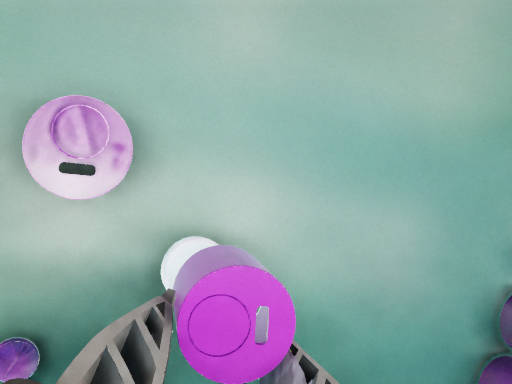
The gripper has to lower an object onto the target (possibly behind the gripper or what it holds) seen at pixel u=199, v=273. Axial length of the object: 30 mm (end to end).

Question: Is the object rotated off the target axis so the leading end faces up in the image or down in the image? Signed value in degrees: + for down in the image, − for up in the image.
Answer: -1.8
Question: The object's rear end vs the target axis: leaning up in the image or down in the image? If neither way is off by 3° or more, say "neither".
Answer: neither
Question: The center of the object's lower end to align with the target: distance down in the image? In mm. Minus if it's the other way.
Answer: -1
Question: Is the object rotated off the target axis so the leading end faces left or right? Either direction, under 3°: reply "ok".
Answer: right
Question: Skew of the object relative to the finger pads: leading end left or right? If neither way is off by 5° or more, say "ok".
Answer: ok
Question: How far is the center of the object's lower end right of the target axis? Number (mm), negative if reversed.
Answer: 1
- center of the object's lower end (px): (221, 292)
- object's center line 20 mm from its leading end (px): (231, 312)
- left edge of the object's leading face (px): (172, 294)
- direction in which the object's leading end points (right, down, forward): [-0.20, -0.05, 0.98]
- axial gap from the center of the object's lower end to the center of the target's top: 23 mm
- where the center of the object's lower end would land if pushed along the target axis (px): (202, 277)
